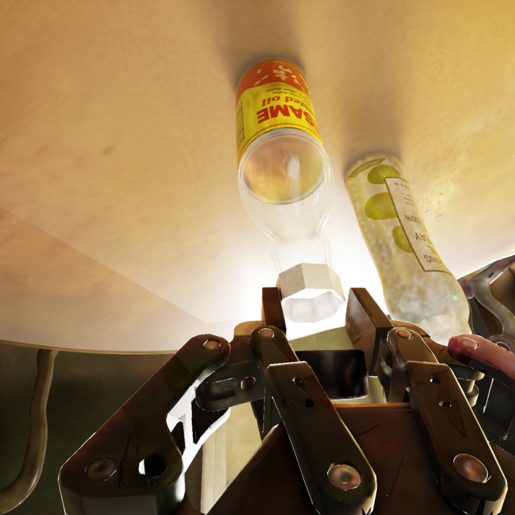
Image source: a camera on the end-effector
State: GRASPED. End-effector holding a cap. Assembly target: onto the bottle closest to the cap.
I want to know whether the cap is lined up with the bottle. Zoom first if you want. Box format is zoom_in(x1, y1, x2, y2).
zoom_in(240, 280, 400, 440)
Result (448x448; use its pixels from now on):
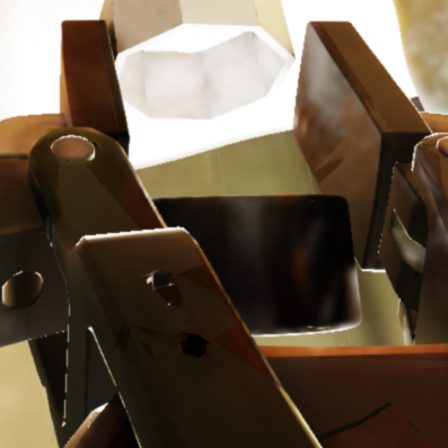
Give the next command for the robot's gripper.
Swing the cap's rear end 6° right and 24° toward the camera, pivoting on its leading end. Then push it straight on.
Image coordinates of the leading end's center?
(222, 198)
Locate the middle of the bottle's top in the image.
(199, 77)
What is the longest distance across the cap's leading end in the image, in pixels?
246
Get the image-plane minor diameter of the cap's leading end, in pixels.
8
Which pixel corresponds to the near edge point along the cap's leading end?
(214, 194)
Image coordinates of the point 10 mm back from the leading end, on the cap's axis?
(227, 271)
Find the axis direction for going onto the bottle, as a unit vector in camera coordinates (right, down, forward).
[-0.06, -0.76, 0.65]
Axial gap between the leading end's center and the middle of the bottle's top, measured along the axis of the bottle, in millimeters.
20.8 mm
